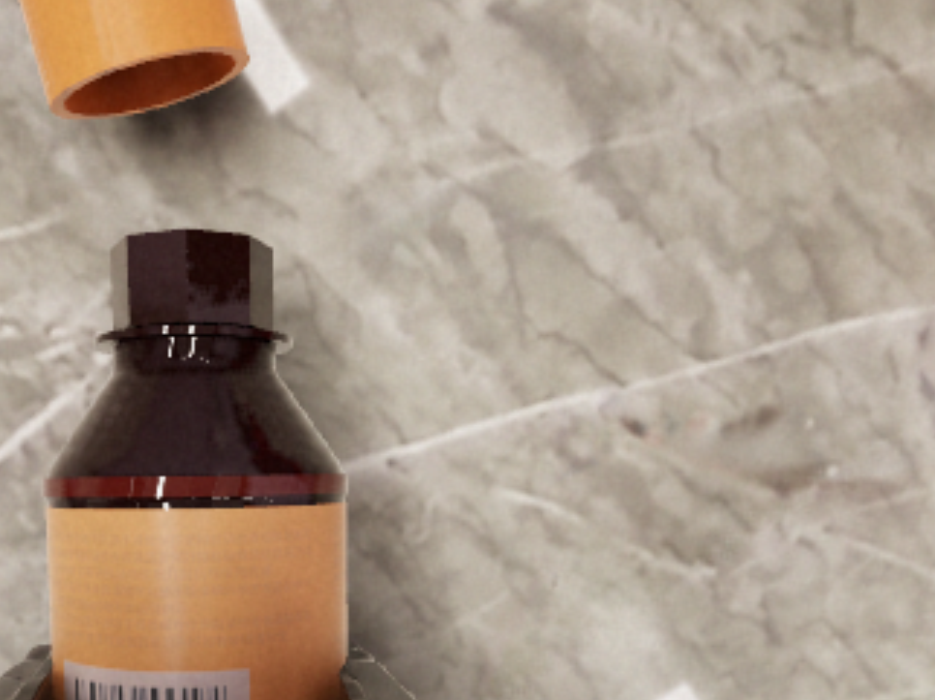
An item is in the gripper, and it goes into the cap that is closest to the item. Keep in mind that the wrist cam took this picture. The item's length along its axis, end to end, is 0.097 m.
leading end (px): (191, 247)
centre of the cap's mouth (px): (150, 85)
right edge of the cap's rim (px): (236, 63)
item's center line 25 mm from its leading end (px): (195, 425)
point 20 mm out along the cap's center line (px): (190, 236)
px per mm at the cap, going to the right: 7.3
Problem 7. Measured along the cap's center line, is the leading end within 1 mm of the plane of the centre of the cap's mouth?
no
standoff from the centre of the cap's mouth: 2.17 cm
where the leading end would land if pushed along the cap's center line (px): (147, 83)
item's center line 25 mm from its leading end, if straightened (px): (237, 418)
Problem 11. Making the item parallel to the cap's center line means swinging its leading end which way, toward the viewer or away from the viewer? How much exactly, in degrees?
10 deg toward
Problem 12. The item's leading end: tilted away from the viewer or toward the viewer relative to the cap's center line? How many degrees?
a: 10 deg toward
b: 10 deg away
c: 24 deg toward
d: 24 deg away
b
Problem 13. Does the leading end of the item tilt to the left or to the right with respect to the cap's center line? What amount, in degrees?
14 deg right
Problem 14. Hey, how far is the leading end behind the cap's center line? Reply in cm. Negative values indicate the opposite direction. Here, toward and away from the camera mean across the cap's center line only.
-0.17
